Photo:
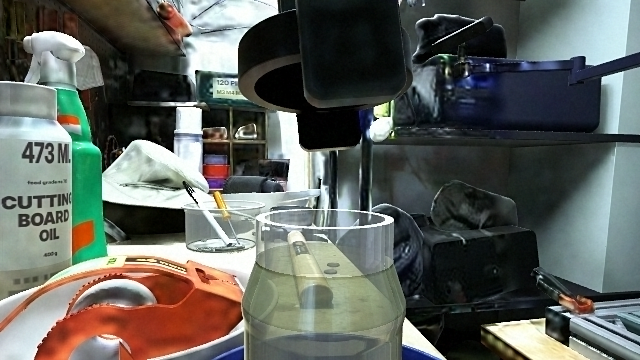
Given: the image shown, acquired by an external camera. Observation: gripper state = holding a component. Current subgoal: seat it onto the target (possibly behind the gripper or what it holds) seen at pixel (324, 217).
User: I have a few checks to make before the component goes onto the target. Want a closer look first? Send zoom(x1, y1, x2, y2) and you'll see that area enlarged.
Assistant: zoom(170, 10, 450, 290)
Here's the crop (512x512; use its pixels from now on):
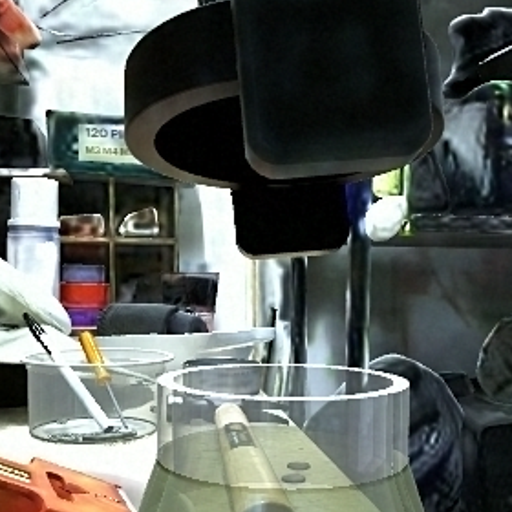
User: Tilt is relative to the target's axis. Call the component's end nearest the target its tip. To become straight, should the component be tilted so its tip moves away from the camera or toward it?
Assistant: It should be tilted so its tip moves away from the camera.
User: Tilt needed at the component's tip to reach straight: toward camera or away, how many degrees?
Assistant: Away, 9.2°
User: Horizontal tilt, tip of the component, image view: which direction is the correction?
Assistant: Left
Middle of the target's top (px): (283, 378)
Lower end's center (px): (284, 146)
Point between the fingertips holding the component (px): (314, 237)
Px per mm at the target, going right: 6.2
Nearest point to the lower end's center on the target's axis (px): (286, 146)
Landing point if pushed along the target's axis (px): (280, 378)
